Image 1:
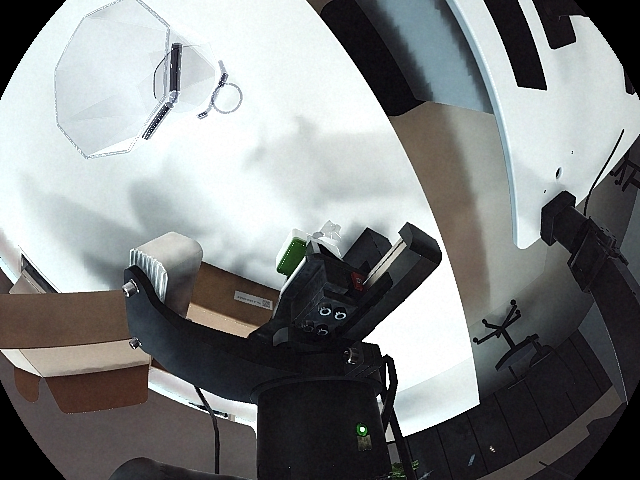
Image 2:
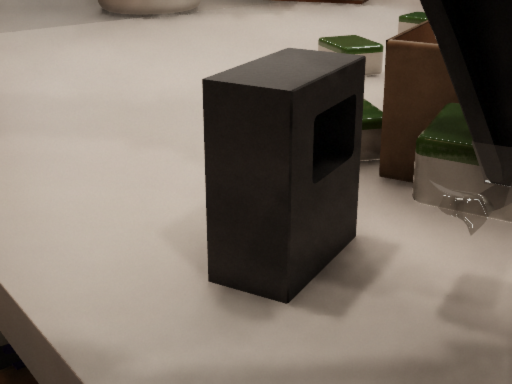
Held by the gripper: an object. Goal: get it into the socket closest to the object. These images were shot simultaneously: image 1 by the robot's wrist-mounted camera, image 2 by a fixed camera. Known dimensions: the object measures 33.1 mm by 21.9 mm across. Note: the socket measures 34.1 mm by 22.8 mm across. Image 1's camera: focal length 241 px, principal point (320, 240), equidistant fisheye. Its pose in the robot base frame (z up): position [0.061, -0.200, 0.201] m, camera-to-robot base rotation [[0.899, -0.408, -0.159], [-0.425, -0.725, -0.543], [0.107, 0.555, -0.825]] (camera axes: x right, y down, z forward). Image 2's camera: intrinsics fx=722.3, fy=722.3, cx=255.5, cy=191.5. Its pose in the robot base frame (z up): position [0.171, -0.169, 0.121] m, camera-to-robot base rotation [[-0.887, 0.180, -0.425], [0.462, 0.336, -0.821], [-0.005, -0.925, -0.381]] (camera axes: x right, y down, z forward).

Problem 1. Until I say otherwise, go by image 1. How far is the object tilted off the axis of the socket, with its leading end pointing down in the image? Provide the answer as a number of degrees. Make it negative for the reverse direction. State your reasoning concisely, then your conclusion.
Leading end at (331, 268)
30 mm back along its center line: (299, 255)
If it were straight, that would be at (299, 255)
The difference has a component of 0.0 px up in the image
At about 1.25 px/mm, that's 0.0 / 1.25 = 0.0 mm
Its back end leans asin(0.0 / 30) = 0° that way
=> 0

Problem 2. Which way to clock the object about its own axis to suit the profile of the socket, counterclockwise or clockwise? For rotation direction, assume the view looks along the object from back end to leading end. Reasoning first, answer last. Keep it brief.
Across its leading end, its midline runs from (321, 282) to (341, 253)
Matched to the socket, that would run from (321, 280) to (341, 255)
So it's rolled about 6° counterclockwise
=> clockwise

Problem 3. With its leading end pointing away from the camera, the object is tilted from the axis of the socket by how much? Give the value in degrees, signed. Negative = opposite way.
-1

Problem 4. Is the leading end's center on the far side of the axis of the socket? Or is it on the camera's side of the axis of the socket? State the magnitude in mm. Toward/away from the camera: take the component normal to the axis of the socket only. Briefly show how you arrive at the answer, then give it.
Image 1: leading end at (331, 268), socket at (358, 280)
Image 2: leading end at (428, 149), socket at (335, 137)
Let g be the gap along the axis, d the offset away from image 1's camera, and s the offset downward in image 1
s ≈ -0.4 mm
In image 1 it looks 25.2 mm out along the axis: 0.83 g + 0.56 d = 25.2
In image 2 it looks -0.9 mm across the axis (down is positive): 0.61 d - 0.8 s = -0.9
Solving: g = 31.7 mm, d = -2.0 mm
=> camera's side, 2.0 mm

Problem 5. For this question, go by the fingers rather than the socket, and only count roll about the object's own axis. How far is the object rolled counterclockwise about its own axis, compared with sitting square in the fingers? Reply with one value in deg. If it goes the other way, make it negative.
7

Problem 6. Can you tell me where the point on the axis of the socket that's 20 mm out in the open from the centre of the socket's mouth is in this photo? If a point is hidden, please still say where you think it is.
(340, 273)

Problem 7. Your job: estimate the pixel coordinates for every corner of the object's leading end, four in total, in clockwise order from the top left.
(338, 247), (344, 261), (323, 289), (319, 274)

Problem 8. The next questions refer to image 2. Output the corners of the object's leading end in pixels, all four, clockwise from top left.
(445, 100), (440, 160), (409, 202), (414, 137)

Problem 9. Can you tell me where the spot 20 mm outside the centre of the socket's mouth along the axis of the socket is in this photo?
(393, 147)

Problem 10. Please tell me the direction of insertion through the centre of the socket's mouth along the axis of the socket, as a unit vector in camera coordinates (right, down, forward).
[-0.87, -0.18, 0.46]

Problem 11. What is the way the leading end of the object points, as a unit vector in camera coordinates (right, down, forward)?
[-0.88, -0.20, 0.44]

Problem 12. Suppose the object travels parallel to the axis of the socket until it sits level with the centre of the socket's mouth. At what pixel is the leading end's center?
(333, 134)

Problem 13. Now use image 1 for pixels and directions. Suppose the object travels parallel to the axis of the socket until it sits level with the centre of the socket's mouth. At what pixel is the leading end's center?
(359, 280)

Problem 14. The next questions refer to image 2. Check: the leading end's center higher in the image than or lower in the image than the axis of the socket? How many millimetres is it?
higher, 0.9 mm
